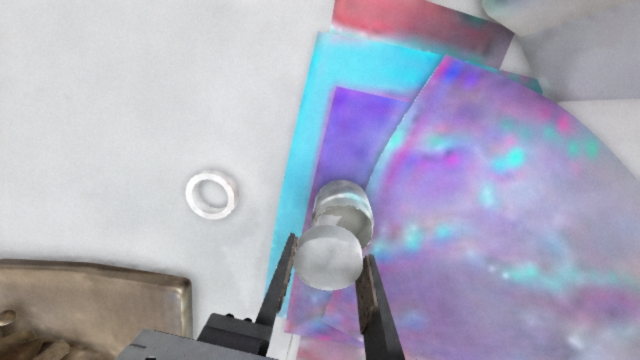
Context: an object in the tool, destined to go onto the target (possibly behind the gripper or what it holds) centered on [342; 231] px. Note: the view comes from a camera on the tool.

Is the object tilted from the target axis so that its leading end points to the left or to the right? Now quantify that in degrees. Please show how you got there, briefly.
Leading end at (328, 251)
10 mm back along its center line: (327, 260)
If it were straight, that would be at (327, 258)
The difference has a component of 0.3 px to the left
At about 1.39 px/mm, that's 0.3 / 1.39 = 0.2 mm
Its back end leans asin(0.2 / 10) = 1° that way, so its leading end points to the right
=> Right, 1°
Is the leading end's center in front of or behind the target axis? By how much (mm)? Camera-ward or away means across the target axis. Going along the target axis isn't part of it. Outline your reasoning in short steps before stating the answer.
Leading end at (328, 251), target at (342, 231)
Gap along the axis ≈ 6.1 mm
Pushed straight on, it lands at (328, 246)
Its miss has a component of 15.4 px away from the viewer
Scale that way ≈ 1.15 px/mm
Offset = 15.4 / 1.15 = 13.4 mm
=> Behind, 13.4 mm
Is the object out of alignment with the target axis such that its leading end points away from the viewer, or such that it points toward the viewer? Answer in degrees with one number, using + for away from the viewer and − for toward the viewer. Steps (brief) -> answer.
If it were straight, the object would be seen about 33° from end-on
It's seen about 42° from end-on
Its back end leans 42 - 33 = 9° away from the viewer, so its leading end points toward the viewer
=> -9
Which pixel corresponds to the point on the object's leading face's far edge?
(328, 275)
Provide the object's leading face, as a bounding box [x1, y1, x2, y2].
[295, 224, 361, 275]
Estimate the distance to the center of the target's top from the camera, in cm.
19.9 cm
